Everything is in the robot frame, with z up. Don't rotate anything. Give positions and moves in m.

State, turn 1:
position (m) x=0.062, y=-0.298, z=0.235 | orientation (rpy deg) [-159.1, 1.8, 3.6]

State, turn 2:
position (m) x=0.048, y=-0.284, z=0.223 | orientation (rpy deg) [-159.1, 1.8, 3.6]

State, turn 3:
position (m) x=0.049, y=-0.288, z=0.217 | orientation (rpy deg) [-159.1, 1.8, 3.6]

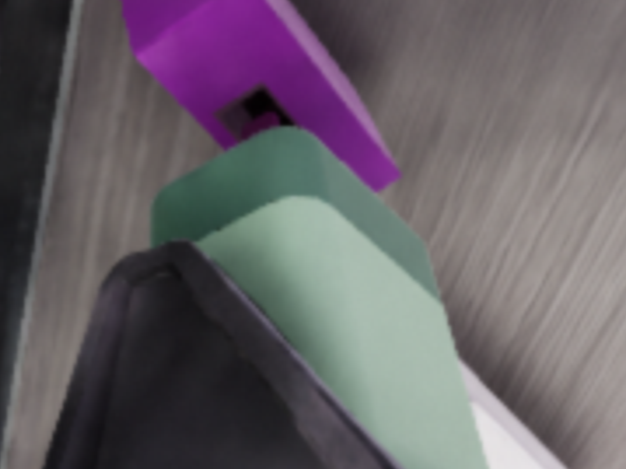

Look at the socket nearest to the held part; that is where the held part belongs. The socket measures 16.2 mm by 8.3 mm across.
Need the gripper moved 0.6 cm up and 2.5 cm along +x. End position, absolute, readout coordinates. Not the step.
x=0.074, y=-0.288, z=0.223
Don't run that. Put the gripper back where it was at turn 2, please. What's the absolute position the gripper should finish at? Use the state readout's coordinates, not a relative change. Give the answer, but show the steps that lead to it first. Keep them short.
Now at x=0.049, y=-0.288, z=0.217
Move by x=-0.001, y=0.004, z=0.006
x: 0.049 - 0.001 = 0.048
y: -0.288 + 0.004 = -0.284
z: 0.217 + 0.006 = 0.223
So: x=0.048, y=-0.284, z=0.223
